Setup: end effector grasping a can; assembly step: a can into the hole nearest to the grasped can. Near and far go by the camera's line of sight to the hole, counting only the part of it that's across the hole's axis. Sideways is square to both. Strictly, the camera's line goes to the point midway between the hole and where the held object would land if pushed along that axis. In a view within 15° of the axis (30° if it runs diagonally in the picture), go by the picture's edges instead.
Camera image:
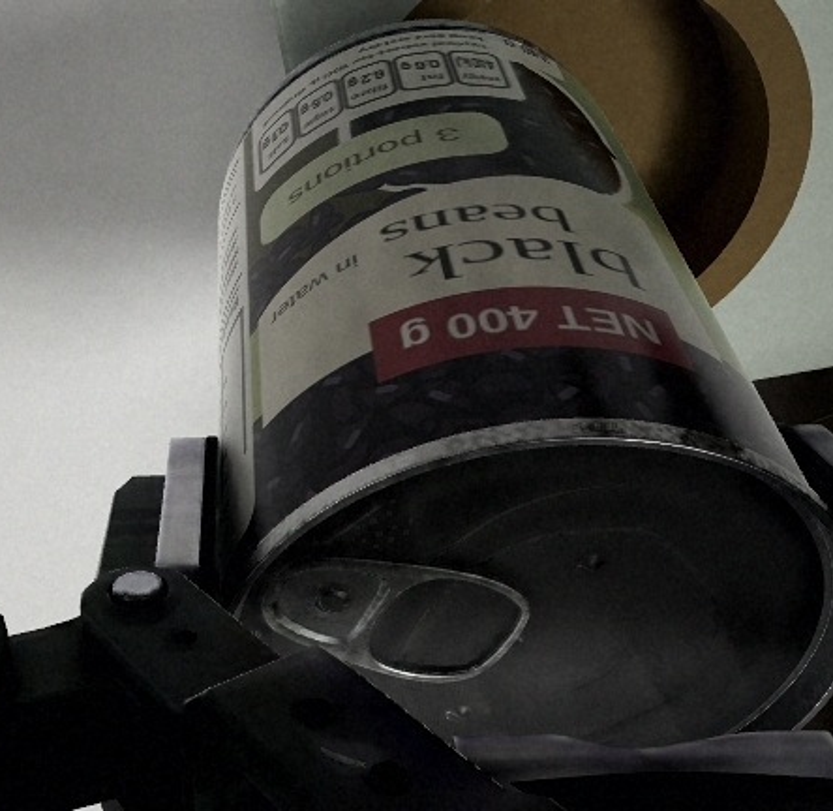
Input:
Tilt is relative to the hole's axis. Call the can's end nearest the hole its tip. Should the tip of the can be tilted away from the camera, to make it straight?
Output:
Yes

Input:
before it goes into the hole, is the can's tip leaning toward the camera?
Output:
yes

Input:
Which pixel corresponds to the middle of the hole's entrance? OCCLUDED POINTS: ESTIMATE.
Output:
(570, 169)

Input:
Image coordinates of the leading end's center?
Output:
(413, 204)

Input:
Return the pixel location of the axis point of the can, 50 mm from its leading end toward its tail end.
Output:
(454, 371)

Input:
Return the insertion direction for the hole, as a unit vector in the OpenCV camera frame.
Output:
[0.05, -0.53, 0.85]

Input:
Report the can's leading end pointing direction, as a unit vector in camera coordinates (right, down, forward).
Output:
[0.00, -0.65, 0.76]

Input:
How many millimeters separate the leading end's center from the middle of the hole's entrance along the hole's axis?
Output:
15.9 mm

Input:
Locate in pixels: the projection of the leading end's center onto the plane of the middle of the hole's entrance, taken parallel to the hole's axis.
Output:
(405, 174)

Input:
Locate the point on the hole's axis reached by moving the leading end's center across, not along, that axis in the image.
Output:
(588, 199)

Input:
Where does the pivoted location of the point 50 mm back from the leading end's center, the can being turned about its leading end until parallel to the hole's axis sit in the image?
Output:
(444, 330)
